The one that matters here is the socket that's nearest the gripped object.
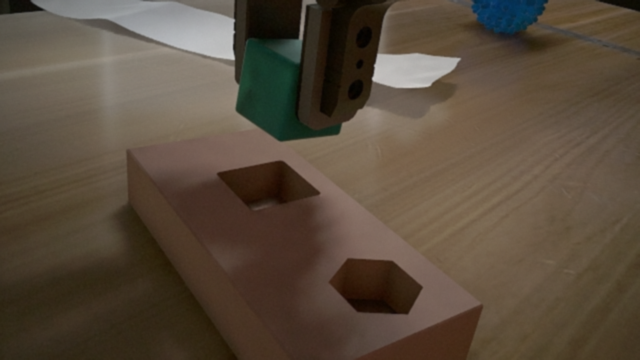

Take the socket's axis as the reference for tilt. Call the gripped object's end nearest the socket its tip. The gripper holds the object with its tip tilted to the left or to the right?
The tip is tilted to the left.
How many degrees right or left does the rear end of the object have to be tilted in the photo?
6° left.
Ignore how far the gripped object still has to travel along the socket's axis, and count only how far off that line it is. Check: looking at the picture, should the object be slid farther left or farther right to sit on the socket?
Farther left
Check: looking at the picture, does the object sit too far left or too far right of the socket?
Too far right
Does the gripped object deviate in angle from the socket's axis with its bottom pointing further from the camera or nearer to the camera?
Nearer
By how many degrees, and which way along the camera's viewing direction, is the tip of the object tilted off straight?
4° toward the camera
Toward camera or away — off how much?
2 mm away from the camera.
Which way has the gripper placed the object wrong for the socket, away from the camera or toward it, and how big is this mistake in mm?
Away from the camera, 2 mm.
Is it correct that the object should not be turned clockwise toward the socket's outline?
No
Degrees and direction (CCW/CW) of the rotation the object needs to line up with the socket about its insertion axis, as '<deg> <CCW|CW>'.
6 CW
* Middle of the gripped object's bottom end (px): [287, 124]
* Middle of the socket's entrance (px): [268, 183]
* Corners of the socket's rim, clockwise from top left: [215, 172], [282, 159], [322, 194], [251, 211]
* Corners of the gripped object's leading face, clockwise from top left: [232, 111], [293, 107], [341, 136], [279, 143]
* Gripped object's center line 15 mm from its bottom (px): [295, 82]
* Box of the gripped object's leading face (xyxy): [232, 107, 341, 143]
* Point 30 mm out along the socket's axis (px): [275, 104]
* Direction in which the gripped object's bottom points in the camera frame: [-0.21, 0.88, 0.42]
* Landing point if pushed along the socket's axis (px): [281, 182]
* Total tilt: 7°
